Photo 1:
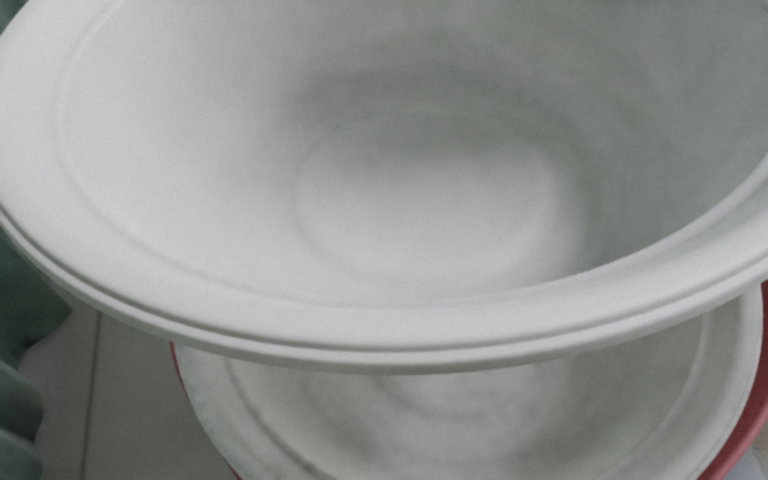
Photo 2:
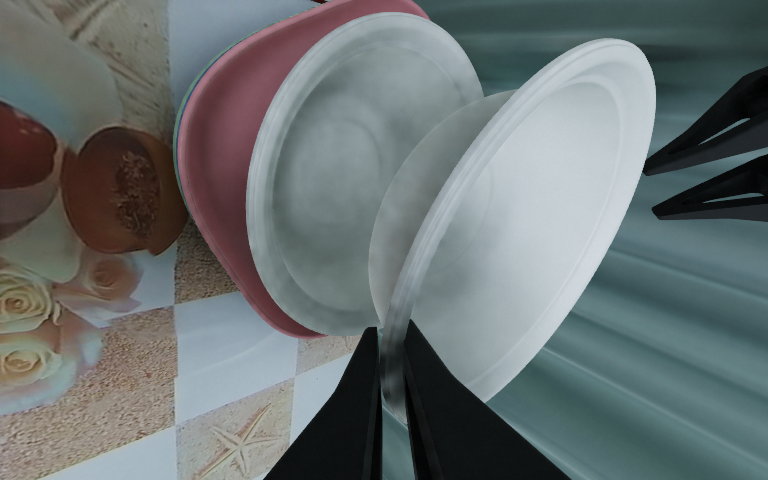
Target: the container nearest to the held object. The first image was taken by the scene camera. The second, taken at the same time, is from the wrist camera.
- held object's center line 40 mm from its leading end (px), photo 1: (412, 10)
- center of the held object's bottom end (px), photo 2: (446, 213)
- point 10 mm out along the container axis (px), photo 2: (418, 200)
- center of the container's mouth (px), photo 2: (401, 194)
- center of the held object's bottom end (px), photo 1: (423, 185)
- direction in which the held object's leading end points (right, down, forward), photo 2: [-0.64, -0.45, 0.63]
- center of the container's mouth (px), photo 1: (451, 247)
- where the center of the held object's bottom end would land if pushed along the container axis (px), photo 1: (427, 242)
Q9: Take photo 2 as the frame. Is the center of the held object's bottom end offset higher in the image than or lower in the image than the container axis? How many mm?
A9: lower, 1 mm
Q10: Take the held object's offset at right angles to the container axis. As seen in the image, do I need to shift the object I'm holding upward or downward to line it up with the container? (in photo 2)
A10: upward
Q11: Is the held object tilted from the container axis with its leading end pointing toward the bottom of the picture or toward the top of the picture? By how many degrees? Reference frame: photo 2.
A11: up, 8 degrees
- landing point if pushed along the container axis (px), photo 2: (408, 200)
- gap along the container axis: 22 mm
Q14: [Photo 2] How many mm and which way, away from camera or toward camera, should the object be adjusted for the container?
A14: 6 mm toward the camera.
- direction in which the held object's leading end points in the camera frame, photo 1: [0.09, 0.67, 0.74]
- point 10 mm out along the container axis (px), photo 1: (451, 223)
